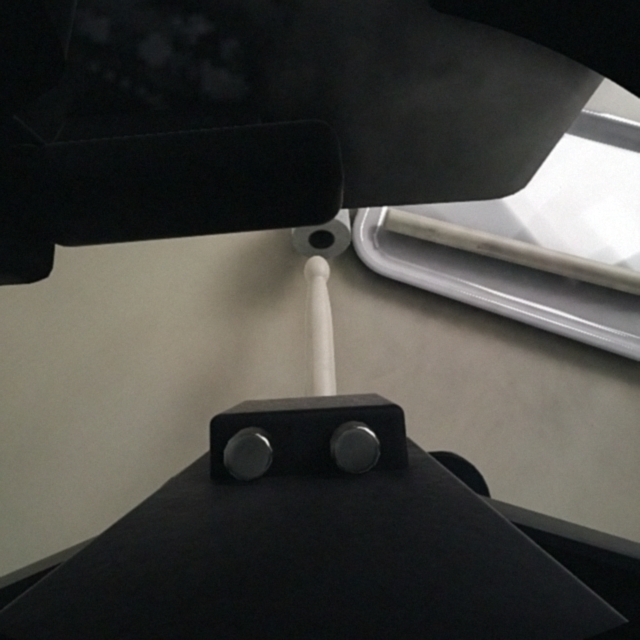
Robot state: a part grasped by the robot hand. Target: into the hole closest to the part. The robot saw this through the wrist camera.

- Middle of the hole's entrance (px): (321, 239)
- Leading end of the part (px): (316, 258)
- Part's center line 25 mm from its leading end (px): (317, 293)
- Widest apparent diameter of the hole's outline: 25 px
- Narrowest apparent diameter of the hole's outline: 18 px
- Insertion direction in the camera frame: [-0.04, -0.86, 0.51]
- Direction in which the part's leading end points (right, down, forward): [-0.03, -0.86, 0.50]
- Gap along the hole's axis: 14.5 mm
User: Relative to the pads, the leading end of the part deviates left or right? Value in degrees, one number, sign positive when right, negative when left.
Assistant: 1
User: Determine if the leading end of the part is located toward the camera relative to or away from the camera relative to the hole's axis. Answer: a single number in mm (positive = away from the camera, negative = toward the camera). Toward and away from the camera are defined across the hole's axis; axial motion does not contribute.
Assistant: 0.2
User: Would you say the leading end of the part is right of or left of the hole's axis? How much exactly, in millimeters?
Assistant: 3.6 mm left
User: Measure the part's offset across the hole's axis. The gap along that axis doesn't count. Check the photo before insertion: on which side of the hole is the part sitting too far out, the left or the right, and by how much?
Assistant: The left, 3.6 mm
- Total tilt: 0 degrees
